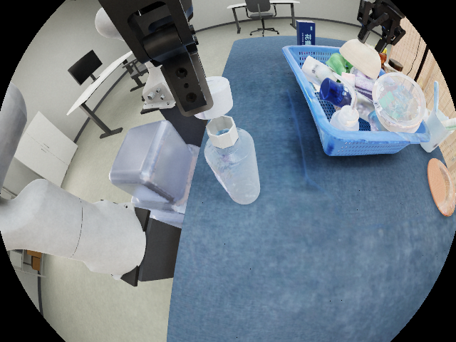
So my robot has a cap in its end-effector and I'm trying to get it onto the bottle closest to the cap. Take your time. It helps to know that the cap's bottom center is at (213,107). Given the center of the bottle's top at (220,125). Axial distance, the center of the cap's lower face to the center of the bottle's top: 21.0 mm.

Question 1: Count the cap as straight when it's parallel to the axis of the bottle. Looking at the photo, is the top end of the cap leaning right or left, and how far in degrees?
Right, 5°
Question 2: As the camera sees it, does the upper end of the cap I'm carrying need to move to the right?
No
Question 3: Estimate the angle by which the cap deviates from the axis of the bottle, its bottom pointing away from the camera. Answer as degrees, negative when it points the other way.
-4
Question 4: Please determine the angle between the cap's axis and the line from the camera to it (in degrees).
59
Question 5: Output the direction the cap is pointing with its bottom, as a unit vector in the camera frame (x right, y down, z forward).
[0.18, 0.56, 0.81]
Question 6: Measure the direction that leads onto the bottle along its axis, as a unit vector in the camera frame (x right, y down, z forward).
[0.24, 0.47, 0.85]
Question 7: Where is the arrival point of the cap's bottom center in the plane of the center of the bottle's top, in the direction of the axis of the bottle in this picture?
(220,125)
